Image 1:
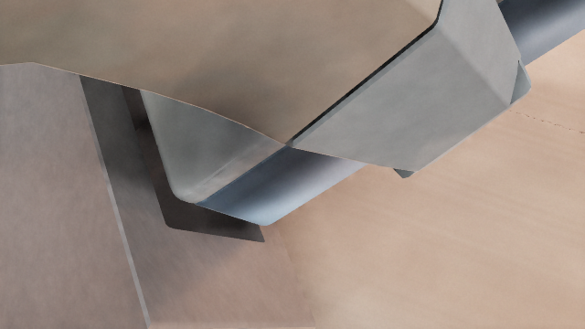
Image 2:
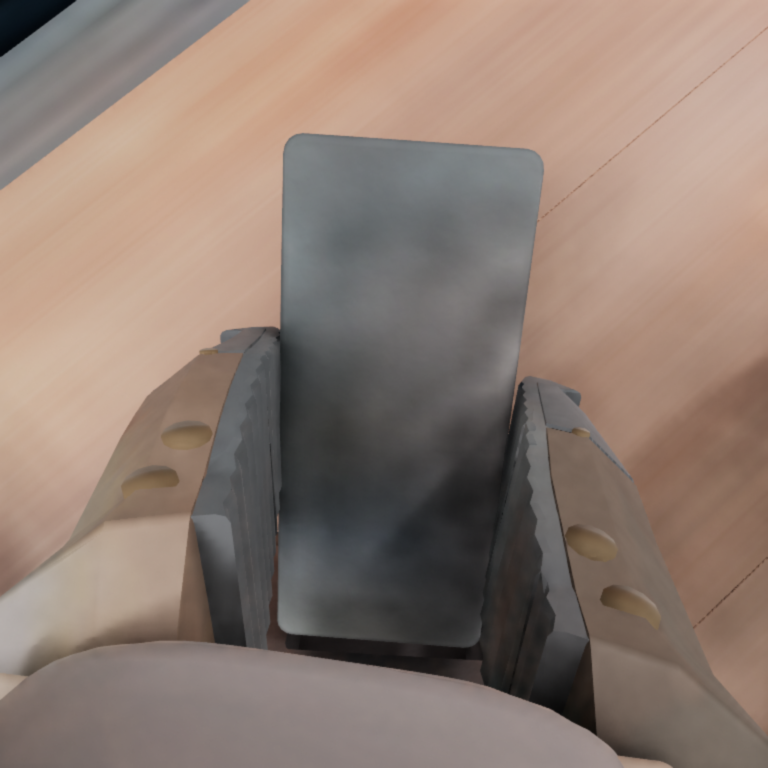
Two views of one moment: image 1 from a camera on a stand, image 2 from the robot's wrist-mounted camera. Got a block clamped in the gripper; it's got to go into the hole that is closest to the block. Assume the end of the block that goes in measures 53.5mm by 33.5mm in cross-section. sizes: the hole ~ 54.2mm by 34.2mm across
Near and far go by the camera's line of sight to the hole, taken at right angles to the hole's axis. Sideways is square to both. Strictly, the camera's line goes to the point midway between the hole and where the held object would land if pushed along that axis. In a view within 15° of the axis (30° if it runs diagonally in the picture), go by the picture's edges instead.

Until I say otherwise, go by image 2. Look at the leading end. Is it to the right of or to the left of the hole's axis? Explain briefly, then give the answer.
Leading end at (380, 602), hole at (387, 608)
Gap along the axis ≈ 2.2 mm
Pushed straight in, it lands at (379, 608)
Its miss has a component of 7.9 px to the left
Scale that way ≈ 3.48 px/mm
Offset = 7.9 / 3.48 = 2.3 mm
=> Left
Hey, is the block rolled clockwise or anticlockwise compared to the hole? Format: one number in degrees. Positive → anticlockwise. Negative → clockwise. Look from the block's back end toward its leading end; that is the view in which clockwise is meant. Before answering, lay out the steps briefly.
Across its leading end, its midline runs from (290, 595) to (469, 609)
Matched to the hole, that would run from (290, 597) to (469, 608)
So it's rolled about 1° clockwise
=> -1
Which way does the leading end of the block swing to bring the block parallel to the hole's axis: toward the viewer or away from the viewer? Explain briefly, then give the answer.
If it were straight, the block would be seen about 48° from end-on
It's seen about 53° from end-on
Its back end leans 53 - 48 = 5° away from the viewer, so its leading end points toward the viewer
=> Away
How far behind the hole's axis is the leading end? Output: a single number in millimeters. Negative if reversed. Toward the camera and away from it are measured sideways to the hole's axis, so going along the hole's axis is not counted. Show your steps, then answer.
Image 2: leading end at (380, 602), hole at (387, 608)
Image 1: leading end at (187, 126), hole at (185, 139)
Let g be the gap along the axis, d the offset away from image 2's camera, and s the offset to the right in image 2
s ≈ -2.3 mm
In image 2 it looks 1.2 mm out along the axis: 0.73 g + 0.68 d + 0.01 s = 1.2
In image 1 it looks -2.2 mm across the axis (down is positive): 0.62 d + 0.78 s = -2.2
Solving: g = 2.3 mm, d = -0.7 mm
=> -0.7
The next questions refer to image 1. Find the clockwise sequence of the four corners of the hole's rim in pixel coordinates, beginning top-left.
(103, 33), (199, 74), (265, 243), (166, 227)
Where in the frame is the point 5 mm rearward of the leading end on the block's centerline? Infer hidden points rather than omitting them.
(203, 115)
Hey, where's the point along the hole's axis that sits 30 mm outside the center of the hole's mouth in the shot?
(276, 65)
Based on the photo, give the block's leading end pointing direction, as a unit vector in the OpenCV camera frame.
[-0.79, 0.51, 0.33]
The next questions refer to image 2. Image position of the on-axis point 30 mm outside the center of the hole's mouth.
(394, 521)
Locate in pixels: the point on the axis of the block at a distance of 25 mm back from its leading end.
(386, 526)
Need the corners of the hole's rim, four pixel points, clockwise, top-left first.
(301, 563), (474, 573), (489, 661), (283, 648)
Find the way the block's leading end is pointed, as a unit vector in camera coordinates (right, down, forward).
[-0.07, 0.95, 0.31]
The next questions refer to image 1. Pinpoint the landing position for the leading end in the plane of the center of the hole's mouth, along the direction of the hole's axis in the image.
(181, 131)
